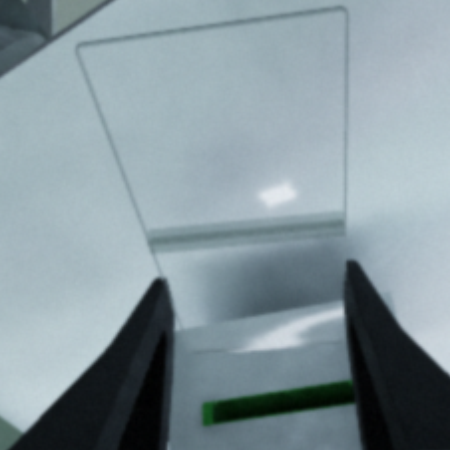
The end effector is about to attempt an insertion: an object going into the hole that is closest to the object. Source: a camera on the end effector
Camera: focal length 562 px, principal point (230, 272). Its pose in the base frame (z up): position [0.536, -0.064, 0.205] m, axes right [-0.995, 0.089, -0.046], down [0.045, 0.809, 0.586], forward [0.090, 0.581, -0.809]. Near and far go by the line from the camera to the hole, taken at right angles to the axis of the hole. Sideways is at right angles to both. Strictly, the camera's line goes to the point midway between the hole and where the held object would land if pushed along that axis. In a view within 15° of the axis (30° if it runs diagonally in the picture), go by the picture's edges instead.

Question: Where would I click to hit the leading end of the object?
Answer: (266, 347)
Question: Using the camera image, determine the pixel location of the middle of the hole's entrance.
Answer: (289, 401)
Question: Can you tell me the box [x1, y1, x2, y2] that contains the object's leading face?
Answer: [191, 340, 343, 355]
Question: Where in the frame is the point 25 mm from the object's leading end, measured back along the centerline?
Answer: (257, 301)
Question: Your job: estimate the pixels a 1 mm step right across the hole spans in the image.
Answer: 2.8
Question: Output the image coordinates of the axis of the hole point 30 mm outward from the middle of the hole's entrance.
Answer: (272, 372)
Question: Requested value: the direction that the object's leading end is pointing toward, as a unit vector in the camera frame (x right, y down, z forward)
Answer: [0.15, 0.64, 0.76]
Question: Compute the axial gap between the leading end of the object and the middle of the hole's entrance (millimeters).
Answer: 25
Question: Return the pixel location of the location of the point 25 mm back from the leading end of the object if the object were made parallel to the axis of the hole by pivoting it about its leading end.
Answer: (248, 315)
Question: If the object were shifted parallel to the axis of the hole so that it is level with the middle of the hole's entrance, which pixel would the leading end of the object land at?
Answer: (280, 373)
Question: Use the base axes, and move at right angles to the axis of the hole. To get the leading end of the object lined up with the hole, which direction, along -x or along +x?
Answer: -x
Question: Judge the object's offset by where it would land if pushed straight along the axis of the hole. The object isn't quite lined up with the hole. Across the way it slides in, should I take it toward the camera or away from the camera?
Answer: toward
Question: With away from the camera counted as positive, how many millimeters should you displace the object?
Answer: -11 mm
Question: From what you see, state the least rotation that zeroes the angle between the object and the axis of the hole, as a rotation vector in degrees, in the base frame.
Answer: [-10, 1, 6]
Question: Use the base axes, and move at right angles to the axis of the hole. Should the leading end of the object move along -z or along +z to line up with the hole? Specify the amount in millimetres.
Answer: 10 mm +z
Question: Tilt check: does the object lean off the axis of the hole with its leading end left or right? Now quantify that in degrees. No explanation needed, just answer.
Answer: 10° left
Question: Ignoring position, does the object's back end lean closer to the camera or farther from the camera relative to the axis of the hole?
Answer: Farther
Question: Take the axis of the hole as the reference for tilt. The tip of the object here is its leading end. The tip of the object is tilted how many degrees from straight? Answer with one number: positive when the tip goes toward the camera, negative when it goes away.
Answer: +6°
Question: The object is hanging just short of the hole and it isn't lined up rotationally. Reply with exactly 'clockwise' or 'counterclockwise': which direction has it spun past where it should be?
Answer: clockwise
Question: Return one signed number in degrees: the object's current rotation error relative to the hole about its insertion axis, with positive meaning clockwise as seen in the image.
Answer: 3
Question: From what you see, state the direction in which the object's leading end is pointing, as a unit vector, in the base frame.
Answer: [-0.05, 0.97, -0.24]
